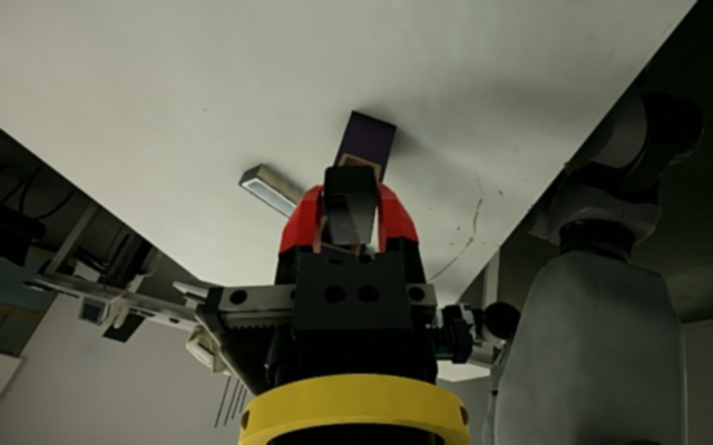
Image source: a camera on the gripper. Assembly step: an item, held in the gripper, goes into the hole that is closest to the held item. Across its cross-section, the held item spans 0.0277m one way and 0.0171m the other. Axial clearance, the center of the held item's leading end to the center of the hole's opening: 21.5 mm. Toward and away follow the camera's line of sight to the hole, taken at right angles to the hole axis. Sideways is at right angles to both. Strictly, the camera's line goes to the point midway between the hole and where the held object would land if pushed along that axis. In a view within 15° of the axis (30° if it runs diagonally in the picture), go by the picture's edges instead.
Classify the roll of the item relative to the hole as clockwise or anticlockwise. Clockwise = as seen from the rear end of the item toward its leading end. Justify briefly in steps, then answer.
Across its leading end, its midline runs from [334, 234] to [368, 233]
Matched to the hole, that would run from [335, 230] to [367, 238]
So it's rolled about 17° anticlockwise
Answer: Anticlockwise

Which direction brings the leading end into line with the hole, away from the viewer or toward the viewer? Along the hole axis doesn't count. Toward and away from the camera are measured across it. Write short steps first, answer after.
Leading end at [351, 234], hole at [339, 235]
Gap along the axis ≈ 21.5 mm
Pushed straight in, it lands at [345, 244]
Its miss has a component of 5.6 px toward the viewer
Scale that way ≈ 1.16 px/mm
Offset = 5.6 / 1.16 = 4.8 mm
Answer: Away

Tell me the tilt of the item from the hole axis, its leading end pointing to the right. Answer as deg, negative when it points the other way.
+9

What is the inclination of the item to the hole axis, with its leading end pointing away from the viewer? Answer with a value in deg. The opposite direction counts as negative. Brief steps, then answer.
Leading end at [351, 234]
50 mm back along its center line: [350, 208]
If it were straight, that would be at [367, 203]
The difference has a component of 10.8 px toward the viewer
At about 1.43 px/mm, that's 10.8 / 1.43 = 7.6 mm
Its rear end leans asin(7.6 / 50) = 9° that way, so its leading end points away from the viewer
Answer: +9

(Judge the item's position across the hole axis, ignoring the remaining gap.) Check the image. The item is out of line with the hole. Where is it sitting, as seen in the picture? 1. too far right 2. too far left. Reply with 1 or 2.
1

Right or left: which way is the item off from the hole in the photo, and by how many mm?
Right, 7.6 mm

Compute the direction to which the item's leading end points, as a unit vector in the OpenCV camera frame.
[-0.01, 0.34, 0.94]
